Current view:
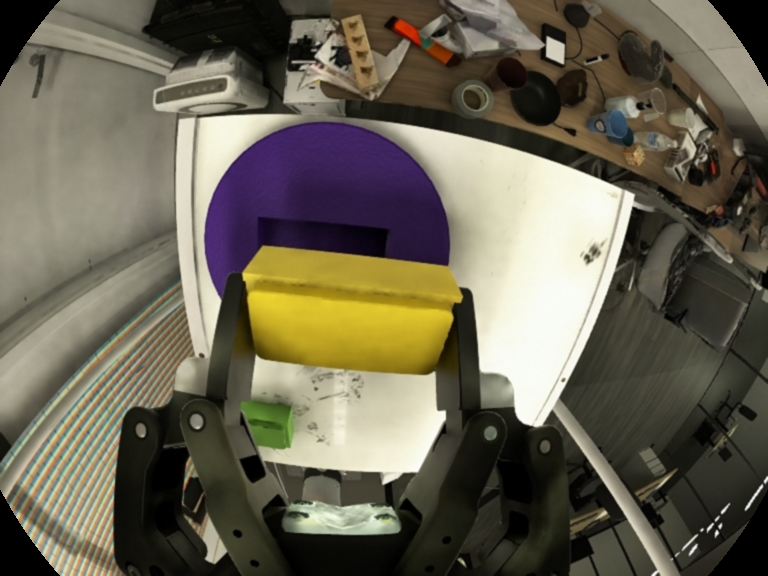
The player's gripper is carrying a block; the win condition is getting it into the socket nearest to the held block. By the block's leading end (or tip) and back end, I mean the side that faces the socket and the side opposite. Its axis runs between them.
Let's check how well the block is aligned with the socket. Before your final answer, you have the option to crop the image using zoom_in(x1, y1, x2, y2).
zoom_in(160, 140, 560, 540)
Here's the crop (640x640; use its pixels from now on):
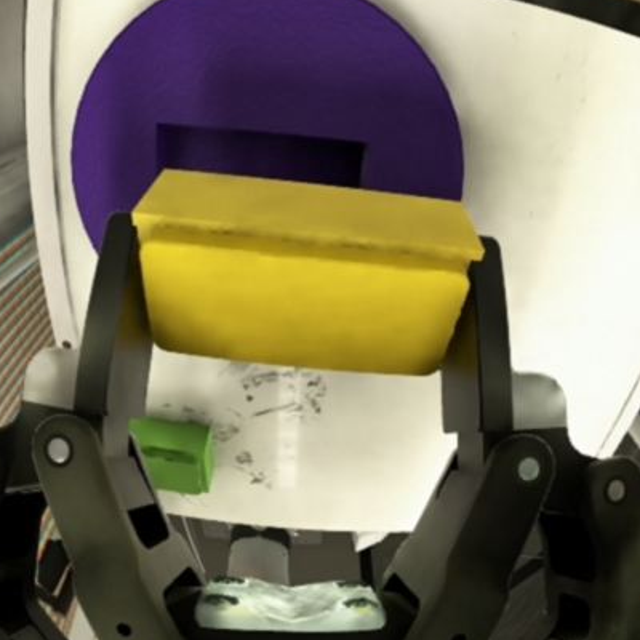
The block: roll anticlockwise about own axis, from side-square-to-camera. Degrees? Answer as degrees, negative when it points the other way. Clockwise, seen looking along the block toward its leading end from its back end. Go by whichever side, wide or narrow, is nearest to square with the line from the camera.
-1
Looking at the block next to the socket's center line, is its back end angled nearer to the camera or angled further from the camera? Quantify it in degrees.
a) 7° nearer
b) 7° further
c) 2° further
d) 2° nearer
b
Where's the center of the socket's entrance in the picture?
[256, 185]
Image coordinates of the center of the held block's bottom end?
[306, 248]
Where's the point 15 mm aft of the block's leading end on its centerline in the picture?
[302, 289]
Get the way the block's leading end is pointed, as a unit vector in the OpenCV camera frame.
[-0.04, -0.52, 0.85]
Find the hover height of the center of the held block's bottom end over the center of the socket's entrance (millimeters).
46.2
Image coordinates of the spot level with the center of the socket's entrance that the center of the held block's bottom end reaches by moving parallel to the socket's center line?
[313, 185]
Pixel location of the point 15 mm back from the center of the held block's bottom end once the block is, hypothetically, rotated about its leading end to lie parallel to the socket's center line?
[302, 281]
